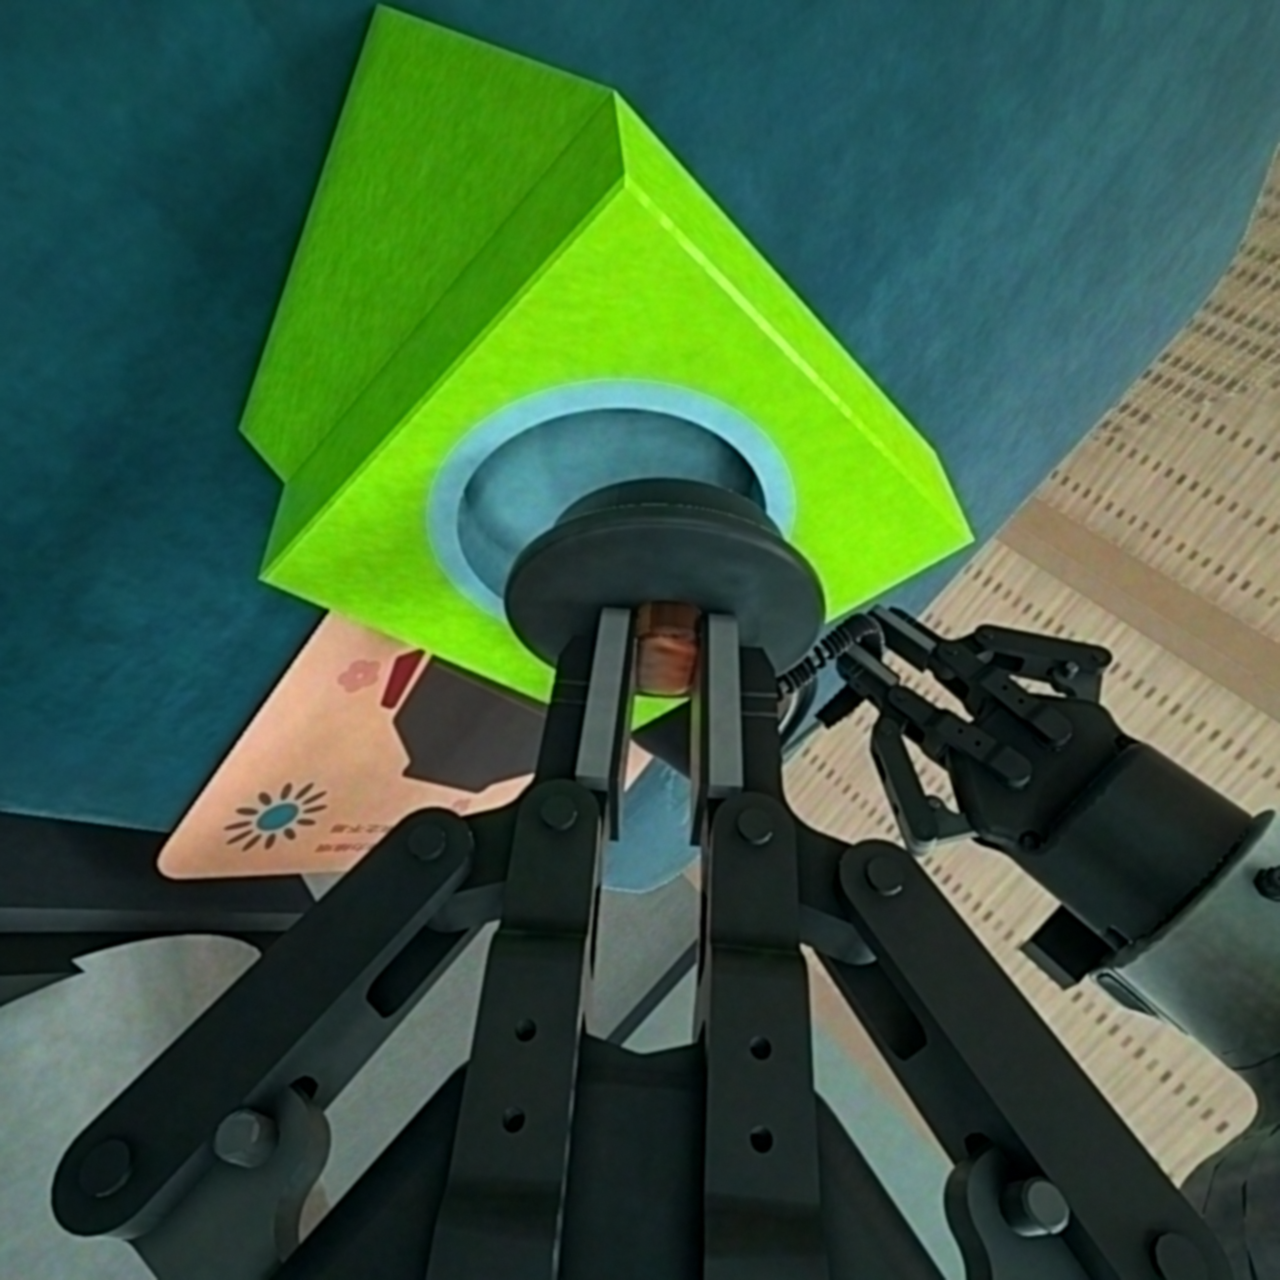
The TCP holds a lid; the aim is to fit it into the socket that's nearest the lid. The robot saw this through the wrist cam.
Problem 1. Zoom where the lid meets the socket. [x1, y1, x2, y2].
[310, 150, 1100, 940]
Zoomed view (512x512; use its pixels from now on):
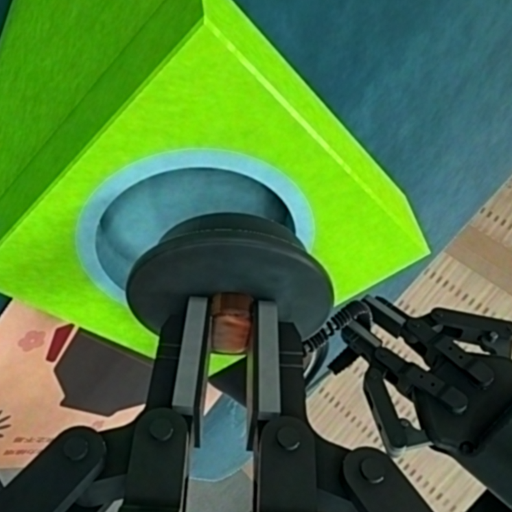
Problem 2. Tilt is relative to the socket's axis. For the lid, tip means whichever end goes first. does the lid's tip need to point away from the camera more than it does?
yes
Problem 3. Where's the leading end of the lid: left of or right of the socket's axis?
Right
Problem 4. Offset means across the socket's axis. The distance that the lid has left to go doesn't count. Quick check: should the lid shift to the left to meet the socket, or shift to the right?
It should shift to the left.
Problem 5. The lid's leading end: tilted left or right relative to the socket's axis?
Right
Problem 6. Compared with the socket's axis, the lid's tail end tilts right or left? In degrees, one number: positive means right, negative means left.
-8.1
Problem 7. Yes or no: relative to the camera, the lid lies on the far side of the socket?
Yes
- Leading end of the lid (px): [230, 266]
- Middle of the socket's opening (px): [196, 249]
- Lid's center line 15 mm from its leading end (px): [228, 305]
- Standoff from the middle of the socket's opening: 5.0 mm
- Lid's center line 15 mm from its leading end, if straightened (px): [235, 303]
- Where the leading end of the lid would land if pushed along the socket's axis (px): [229, 254]
